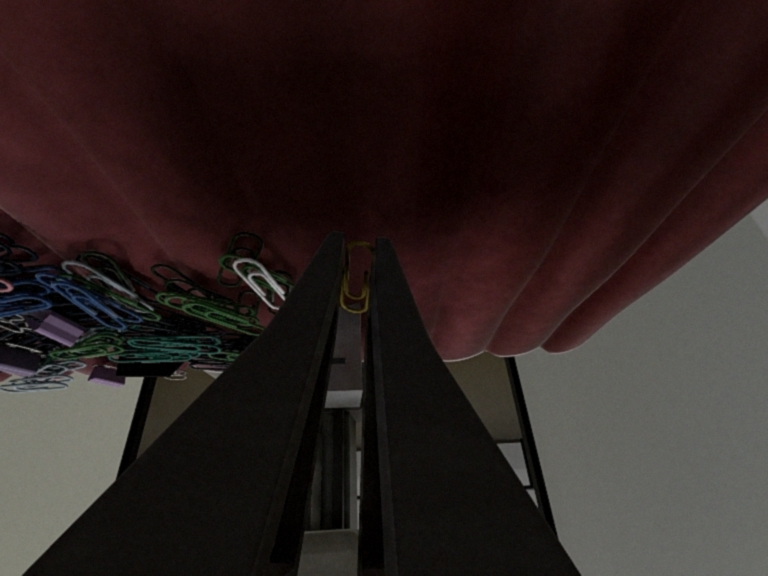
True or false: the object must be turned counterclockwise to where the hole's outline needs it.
True
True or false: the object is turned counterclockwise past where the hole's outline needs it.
False
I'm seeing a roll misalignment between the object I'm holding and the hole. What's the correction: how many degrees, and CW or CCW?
15.7° CCW
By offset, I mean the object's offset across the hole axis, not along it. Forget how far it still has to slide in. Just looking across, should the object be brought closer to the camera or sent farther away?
closer
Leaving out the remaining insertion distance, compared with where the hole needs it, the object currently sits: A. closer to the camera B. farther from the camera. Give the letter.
B
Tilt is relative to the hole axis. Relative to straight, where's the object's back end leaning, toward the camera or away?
It's leaning away from the camera.
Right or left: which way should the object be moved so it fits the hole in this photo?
left
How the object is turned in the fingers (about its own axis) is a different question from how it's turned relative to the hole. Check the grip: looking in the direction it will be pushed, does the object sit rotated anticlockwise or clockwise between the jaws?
It sits rotated clockwise between the jaws.
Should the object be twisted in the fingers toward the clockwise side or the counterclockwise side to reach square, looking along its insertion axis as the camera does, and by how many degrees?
the counterclockwise side, 10.1 degrees
